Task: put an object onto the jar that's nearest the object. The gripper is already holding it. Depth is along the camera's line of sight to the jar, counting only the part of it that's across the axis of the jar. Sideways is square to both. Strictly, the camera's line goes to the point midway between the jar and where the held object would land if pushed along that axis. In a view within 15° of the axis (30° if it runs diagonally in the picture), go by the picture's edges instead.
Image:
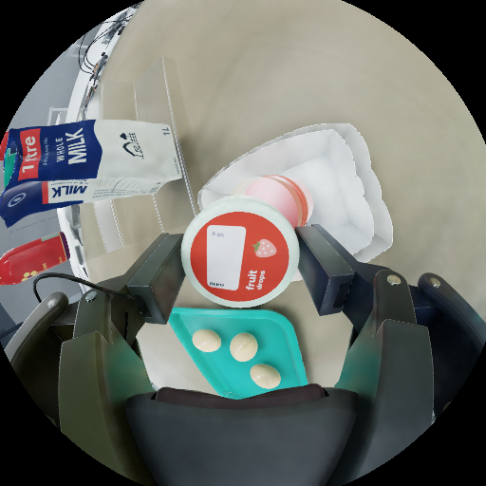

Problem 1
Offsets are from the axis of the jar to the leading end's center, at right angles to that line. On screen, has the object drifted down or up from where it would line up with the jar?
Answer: Down

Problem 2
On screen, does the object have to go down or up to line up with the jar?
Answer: Up

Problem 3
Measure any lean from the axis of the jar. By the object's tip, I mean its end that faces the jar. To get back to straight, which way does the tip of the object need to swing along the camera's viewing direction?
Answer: Toward the camera

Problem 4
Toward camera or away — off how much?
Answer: 9.9 mm away from the camera.

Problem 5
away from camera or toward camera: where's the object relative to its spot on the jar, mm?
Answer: away from camera, 9.9 mm

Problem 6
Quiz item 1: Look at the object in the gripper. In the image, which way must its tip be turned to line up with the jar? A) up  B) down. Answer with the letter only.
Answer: B
